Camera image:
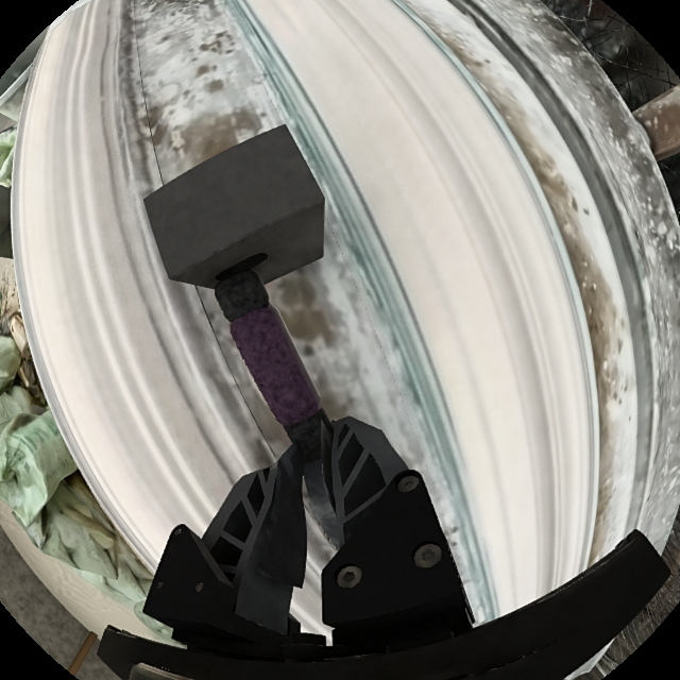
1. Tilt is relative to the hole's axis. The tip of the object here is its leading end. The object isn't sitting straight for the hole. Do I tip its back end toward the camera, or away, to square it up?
Toward
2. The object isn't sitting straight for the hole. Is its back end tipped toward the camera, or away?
Away
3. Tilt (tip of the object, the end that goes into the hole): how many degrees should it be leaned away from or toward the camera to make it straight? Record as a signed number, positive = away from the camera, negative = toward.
7°
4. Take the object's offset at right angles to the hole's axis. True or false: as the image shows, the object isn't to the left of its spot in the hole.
False
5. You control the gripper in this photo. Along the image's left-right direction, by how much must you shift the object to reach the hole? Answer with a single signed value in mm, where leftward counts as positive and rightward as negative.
-4.3 mm
